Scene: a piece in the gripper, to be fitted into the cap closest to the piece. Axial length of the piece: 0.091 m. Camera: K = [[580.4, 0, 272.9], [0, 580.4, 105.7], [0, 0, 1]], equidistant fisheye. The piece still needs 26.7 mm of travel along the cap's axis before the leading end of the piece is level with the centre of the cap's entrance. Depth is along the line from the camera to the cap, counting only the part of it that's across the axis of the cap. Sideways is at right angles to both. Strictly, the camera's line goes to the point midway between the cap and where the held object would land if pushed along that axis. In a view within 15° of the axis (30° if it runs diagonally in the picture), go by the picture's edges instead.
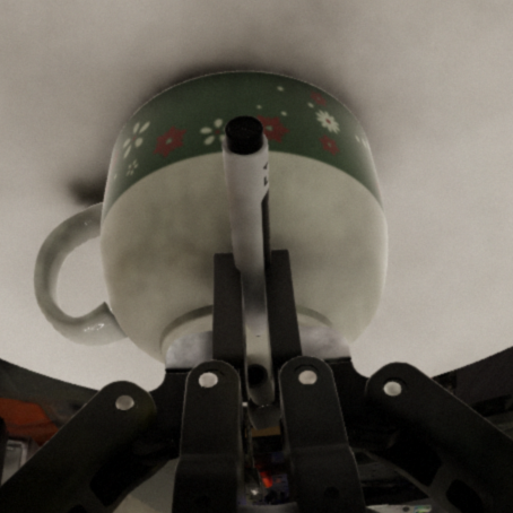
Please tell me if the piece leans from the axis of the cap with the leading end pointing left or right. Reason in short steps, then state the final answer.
Leading end at [258, 336]
50 mm back along its center line: [251, 246]
If it were straight, that would be at [220, 247]
The difference has a component of 28.8 px right
At about 3.83 px/mm, that's 28.8 / 3.83 = 7.5 mm
Its tail end leans asin(7.5 / 50) = 9° that way, so its leading end points left
Answer: left

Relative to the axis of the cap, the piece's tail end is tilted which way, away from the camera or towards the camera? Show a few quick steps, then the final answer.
Leading end at [258, 336]
50 mm back along its center line: [251, 246]
If it were straight, that would be at [220, 247]
The difference has a component of 9.9 px towards the camera
At about 2.96 px/mm, that's 9.9 / 2.96 = 3.3 mm
Its tail end leans asin(3.3 / 50) = 4° that way, so its leading end points away from the camera
Answer: towards

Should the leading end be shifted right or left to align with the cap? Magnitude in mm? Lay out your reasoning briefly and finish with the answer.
Leading end at [258, 336], cap at [254, 375]
Gap along the axis ≈ 26.7 mm
Pushed straight in, it lands at [272, 369]
Its miss has a component of 19.6 px right
Scale that way ≈ 2.74 px/mm
Offset = 19.6 / 2.74 = 7.2 mm
Answer: 7.2 mm left

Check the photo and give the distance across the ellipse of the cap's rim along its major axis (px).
20

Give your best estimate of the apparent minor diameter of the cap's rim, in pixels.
18

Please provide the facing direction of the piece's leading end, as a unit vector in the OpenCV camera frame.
[0.01, 0.77, 0.63]

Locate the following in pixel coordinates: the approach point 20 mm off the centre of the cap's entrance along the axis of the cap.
[241, 352]
